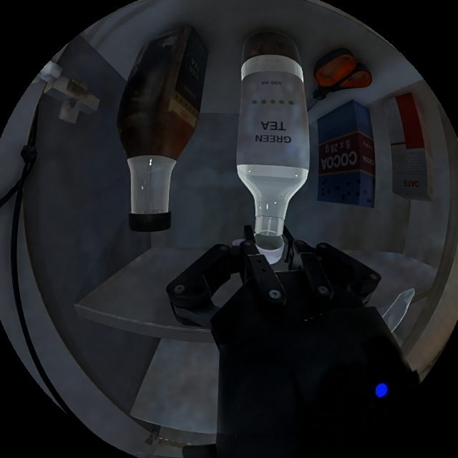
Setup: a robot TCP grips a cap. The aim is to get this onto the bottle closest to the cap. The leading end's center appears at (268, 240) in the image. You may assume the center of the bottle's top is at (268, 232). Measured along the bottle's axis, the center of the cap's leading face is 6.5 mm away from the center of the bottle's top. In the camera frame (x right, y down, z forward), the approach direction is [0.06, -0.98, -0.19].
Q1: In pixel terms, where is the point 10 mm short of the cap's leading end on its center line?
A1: (266, 248)
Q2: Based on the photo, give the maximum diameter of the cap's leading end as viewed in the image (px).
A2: 33
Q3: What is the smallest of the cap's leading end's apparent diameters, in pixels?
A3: 21
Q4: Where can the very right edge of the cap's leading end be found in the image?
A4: (284, 242)
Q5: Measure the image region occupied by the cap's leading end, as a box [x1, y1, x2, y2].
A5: [251, 230, 284, 251]
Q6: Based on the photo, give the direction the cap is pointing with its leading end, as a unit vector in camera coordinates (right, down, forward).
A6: [-0.01, -0.81, -0.58]
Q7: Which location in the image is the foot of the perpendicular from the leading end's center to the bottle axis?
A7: (267, 239)
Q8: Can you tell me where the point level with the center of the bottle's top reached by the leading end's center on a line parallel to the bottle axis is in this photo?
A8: (269, 232)
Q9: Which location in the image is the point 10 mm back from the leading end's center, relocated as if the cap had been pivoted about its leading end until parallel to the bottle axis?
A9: (267, 250)
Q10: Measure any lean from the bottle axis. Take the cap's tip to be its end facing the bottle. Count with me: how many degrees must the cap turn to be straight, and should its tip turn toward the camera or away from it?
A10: 25.1 degrees, away from the camera.
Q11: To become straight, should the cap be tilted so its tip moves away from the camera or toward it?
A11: It should be tilted so its tip moves away from the camera.
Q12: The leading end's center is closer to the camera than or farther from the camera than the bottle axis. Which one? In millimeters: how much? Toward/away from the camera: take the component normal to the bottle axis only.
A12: Unclear from this view: somewhere between 9.0 mm closer and 11.0 mm farther. A closer look or another angle would help.
